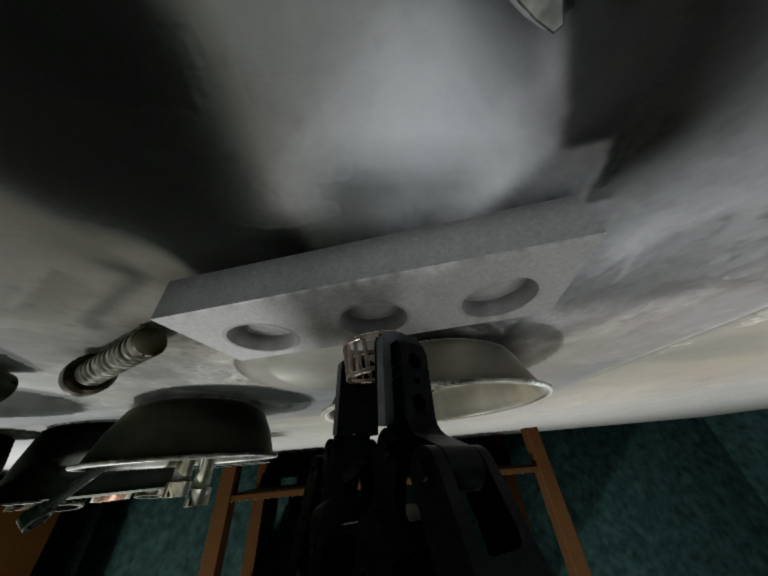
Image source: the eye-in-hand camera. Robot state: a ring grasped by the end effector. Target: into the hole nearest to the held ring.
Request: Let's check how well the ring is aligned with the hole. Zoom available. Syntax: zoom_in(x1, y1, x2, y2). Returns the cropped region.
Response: zoom_in(290, 260, 420, 390)
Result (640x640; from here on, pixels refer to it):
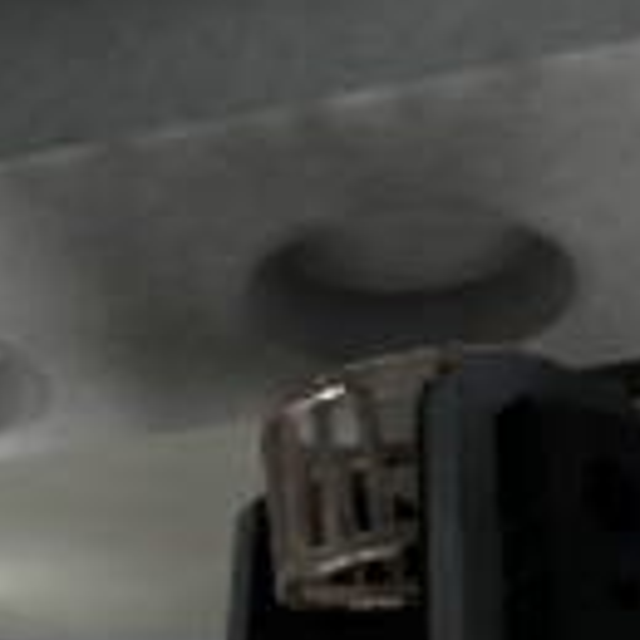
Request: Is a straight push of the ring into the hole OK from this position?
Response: No. Tilt the ring's rear end 6 deg to the left and 5 deg toward the viewer, pivoting on its leading end. Move the ring 2 mm toward the viewer. Then slide it straight in.
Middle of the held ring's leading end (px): (413, 402)
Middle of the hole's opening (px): (411, 298)
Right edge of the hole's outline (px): (578, 287)
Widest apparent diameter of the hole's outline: 337 px
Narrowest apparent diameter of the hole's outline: 156 px
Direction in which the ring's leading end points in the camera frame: [-0.18, -0.86, 0.48]
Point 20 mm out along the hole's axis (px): (421, 470)
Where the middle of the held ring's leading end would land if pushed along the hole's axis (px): (407, 306)
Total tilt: 8 deg
